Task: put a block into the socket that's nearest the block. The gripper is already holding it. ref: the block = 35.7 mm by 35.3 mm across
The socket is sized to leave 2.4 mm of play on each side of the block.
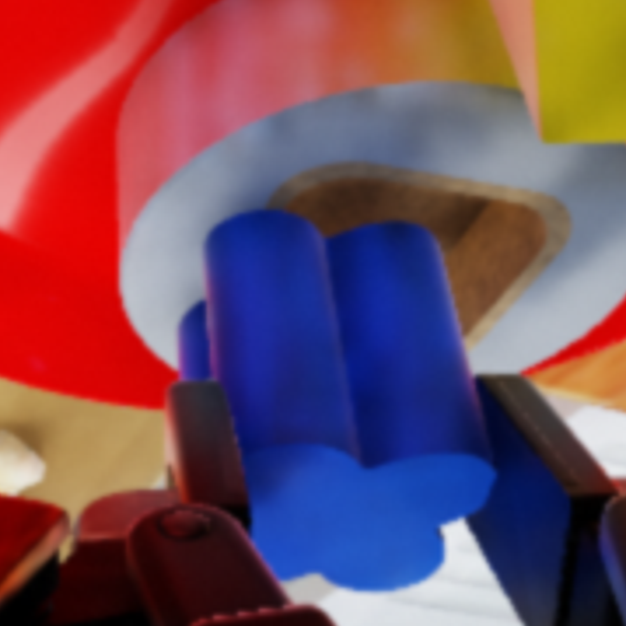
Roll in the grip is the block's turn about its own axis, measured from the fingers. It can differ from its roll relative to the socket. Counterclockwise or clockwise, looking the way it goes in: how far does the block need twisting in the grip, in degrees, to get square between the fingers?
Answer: counterclockwise, 9.8 degrees
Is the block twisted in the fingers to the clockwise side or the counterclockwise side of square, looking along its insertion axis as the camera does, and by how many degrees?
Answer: the clockwise side, 9.8 degrees
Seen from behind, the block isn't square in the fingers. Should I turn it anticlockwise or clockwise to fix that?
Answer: anticlockwise
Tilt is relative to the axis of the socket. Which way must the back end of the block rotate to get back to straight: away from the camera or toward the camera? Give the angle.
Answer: Away from the camera, 4.5°
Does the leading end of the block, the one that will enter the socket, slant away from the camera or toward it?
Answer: away
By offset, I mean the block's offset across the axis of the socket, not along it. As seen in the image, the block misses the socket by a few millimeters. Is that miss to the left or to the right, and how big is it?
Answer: To the left, 12 mm
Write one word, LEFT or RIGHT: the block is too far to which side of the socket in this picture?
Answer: LEFT
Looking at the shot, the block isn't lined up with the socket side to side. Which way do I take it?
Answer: Right
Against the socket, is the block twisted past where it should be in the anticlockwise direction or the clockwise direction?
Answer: anticlockwise
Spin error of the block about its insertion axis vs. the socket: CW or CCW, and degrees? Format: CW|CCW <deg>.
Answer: CCW 6.1
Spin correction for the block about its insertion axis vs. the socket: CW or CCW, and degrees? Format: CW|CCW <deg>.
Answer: CW 6.1
